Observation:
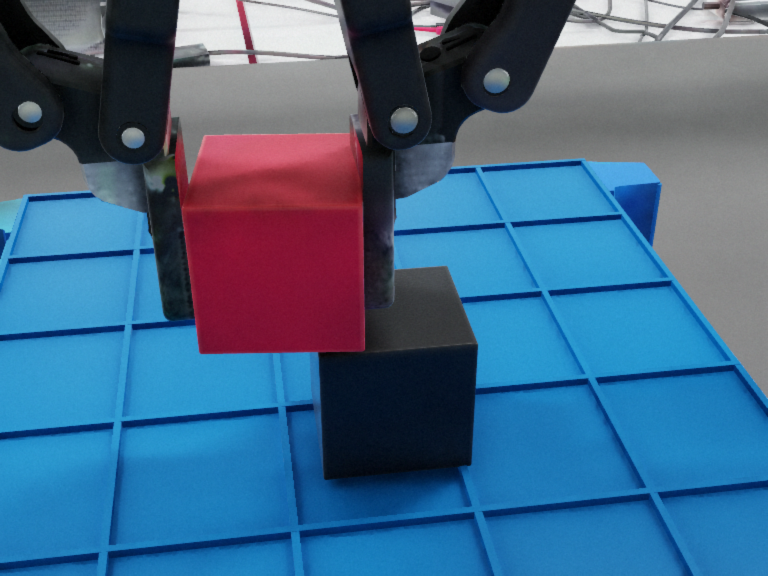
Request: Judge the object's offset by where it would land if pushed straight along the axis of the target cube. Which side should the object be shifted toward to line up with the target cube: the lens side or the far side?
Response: the far side
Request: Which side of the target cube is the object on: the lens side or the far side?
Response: the lens side
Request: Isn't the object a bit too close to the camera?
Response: Yes
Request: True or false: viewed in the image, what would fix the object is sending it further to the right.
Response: True
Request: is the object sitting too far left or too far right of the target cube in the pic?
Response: too far left
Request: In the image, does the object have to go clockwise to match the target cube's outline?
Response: No.
